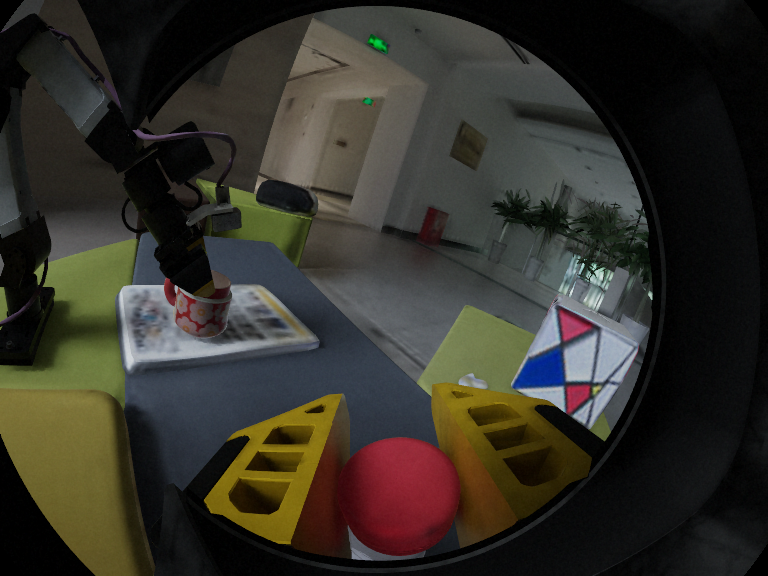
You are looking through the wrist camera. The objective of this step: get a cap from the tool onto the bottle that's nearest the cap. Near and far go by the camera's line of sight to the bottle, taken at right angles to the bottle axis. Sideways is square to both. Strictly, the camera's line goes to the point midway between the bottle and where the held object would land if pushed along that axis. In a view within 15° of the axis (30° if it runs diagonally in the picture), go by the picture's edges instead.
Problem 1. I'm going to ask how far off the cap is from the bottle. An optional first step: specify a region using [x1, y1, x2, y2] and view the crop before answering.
[330, 396, 510, 576]
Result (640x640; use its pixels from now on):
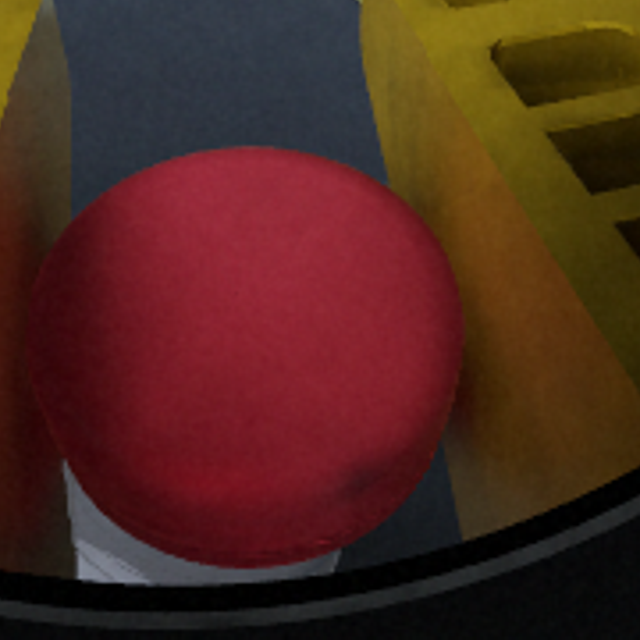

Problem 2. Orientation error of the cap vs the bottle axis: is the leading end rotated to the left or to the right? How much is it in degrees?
14° right

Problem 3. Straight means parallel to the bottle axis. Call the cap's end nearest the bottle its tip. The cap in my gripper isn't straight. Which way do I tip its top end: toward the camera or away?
Away from the camera.

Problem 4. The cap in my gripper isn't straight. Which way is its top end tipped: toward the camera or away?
Toward the camera.
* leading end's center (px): (250, 395)
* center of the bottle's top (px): (223, 435)
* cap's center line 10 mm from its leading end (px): (245, 344)
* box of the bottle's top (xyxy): [60, 308, 377, 576]
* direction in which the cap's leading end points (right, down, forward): [0.07, 0.89, 0.44]
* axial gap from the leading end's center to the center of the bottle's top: 7.1 mm
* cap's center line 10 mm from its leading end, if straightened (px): (295, 331)
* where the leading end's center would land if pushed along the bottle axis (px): (222, 435)
